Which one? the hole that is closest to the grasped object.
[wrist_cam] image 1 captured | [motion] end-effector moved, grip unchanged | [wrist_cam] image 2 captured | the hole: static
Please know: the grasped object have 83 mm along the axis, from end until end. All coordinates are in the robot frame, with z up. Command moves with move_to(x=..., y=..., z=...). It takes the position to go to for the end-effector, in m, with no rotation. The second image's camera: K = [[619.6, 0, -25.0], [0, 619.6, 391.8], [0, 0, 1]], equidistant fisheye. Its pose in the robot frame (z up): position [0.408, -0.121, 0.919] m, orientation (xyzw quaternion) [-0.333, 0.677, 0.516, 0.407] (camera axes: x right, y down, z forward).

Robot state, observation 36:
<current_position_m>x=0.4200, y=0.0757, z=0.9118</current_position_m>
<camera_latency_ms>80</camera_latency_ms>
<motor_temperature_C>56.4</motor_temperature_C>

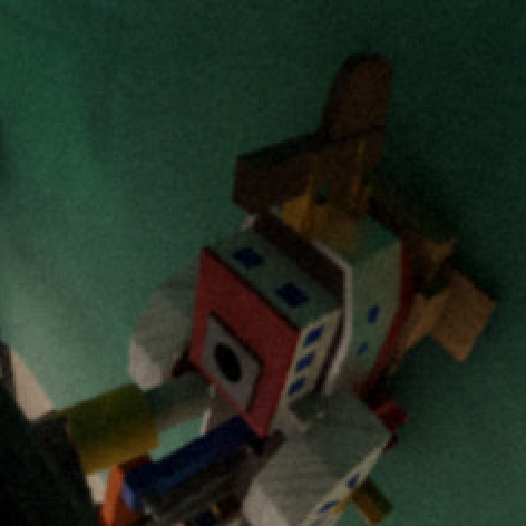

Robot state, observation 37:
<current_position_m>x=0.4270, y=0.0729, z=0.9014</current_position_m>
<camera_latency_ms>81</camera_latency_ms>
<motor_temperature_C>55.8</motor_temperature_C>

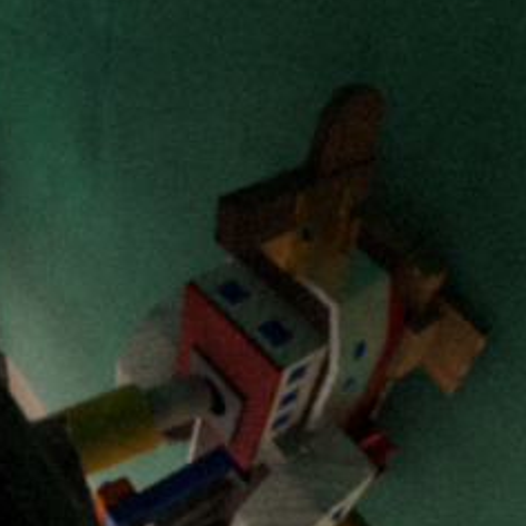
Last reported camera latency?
81 ms

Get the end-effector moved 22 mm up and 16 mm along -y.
move_to(x=0.4270, y=0.0569, z=0.9234)
